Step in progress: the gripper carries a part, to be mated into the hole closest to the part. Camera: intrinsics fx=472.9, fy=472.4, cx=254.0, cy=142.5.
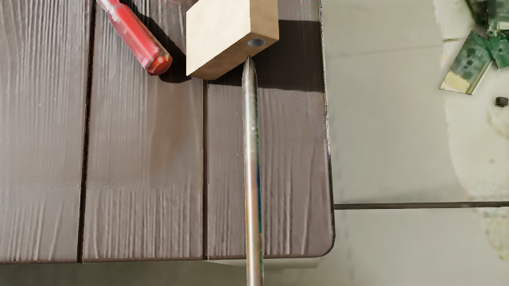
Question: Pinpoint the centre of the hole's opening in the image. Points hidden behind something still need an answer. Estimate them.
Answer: (256, 42)
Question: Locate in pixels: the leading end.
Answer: (248, 55)
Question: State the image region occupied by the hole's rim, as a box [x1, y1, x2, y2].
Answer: [247, 39, 264, 46]
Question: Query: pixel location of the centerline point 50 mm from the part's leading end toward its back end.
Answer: (252, 179)
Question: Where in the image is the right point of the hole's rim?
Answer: (264, 42)
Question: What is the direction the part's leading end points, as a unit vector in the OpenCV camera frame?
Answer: [-0.03, -0.95, 0.30]
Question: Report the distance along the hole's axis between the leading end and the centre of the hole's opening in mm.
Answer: 5.9 mm
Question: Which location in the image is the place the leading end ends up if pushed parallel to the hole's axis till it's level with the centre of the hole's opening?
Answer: (248, 41)
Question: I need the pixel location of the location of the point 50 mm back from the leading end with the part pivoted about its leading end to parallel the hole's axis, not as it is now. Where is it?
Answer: (253, 181)
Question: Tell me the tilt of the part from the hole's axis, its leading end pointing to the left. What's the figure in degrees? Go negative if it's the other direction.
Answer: 0
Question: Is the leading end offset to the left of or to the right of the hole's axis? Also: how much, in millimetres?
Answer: left, 3.0 mm
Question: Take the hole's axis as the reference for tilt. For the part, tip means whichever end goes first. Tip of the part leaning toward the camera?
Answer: No
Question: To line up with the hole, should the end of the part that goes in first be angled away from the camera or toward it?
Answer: toward
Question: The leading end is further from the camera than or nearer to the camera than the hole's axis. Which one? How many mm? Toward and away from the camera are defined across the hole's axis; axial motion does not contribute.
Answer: nearer, 1.7 mm
